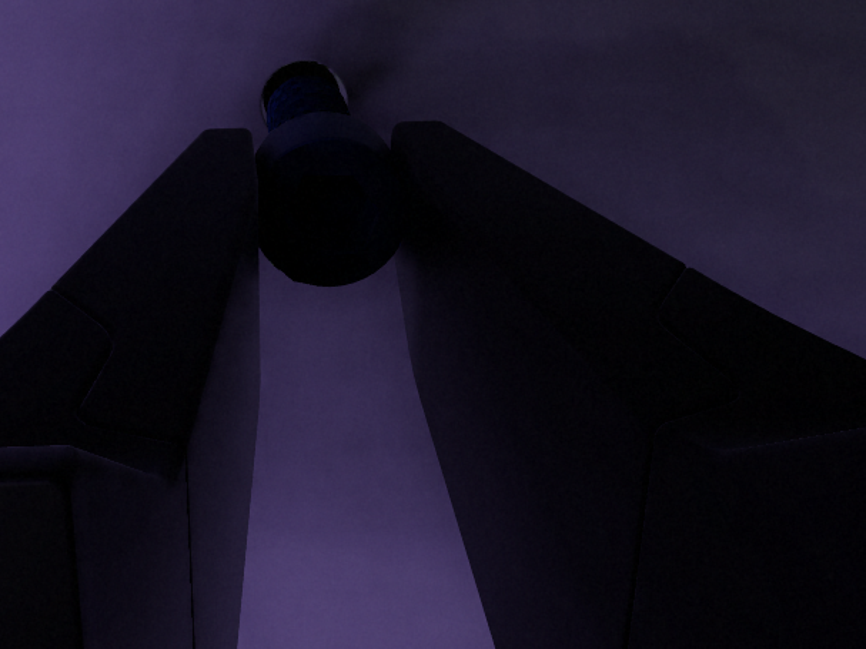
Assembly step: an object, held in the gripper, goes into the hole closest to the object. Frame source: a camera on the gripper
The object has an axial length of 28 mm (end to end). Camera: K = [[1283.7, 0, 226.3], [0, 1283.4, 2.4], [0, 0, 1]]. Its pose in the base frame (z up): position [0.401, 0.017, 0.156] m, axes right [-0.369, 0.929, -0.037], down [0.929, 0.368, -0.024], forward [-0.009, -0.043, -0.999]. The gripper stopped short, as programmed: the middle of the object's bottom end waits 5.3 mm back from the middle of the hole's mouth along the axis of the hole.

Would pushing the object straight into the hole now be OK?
No. Tilt the object's back end 3° left and 12° up in the image, pivoting on its leading end. Shift the object 0.6 mm up in the image. Then slide it straight in.
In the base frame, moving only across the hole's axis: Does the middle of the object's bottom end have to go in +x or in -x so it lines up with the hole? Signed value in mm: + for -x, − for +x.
0.5
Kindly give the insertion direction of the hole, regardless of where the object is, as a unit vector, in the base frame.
[0.00, 0.00, -1.00]
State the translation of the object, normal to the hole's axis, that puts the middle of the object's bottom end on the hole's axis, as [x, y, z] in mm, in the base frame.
[-0.5, -0.2, 0.0]
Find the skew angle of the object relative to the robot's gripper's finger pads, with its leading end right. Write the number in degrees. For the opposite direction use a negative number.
1
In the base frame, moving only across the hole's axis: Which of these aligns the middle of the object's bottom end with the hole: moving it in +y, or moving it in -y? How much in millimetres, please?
-y, 0.2 mm
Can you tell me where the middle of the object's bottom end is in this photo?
(306, 112)
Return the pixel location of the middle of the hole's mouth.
(304, 103)
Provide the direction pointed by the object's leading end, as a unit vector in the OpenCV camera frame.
[-0.01, -0.19, 0.98]
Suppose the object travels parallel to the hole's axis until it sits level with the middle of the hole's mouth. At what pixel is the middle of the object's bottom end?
(304, 109)
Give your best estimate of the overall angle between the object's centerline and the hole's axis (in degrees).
13°
